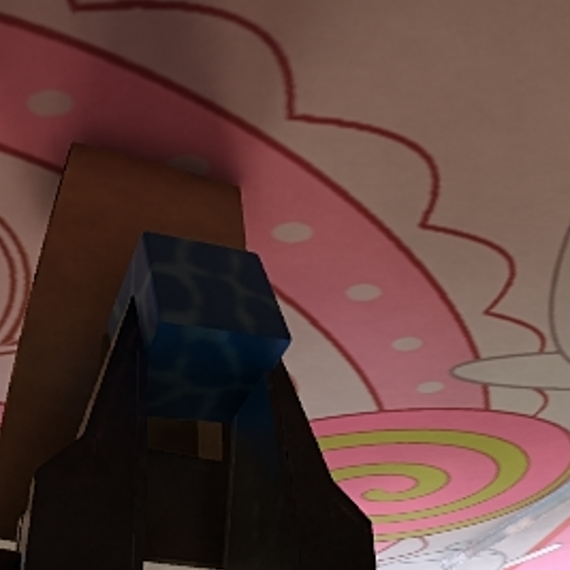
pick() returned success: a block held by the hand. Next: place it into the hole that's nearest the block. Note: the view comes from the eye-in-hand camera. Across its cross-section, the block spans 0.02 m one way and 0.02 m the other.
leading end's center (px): (170, 372)
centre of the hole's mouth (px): (160, 394)
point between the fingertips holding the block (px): (194, 315)
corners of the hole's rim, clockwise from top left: (102, 332), (218, 357), (223, 461), (90, 438)
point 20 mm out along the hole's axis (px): (199, 318)
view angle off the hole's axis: 39 deg
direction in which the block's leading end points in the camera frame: [-0.36, 0.65, 0.67]
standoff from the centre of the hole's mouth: 6 mm
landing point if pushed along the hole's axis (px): (159, 393)
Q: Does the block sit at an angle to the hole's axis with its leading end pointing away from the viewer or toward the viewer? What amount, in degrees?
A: 5 deg toward
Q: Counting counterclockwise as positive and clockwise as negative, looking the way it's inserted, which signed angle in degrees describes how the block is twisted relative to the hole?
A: 9°
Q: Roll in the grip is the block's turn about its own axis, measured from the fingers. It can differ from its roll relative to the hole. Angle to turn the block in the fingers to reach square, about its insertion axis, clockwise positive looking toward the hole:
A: +8°
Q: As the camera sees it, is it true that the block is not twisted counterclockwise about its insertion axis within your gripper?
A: No
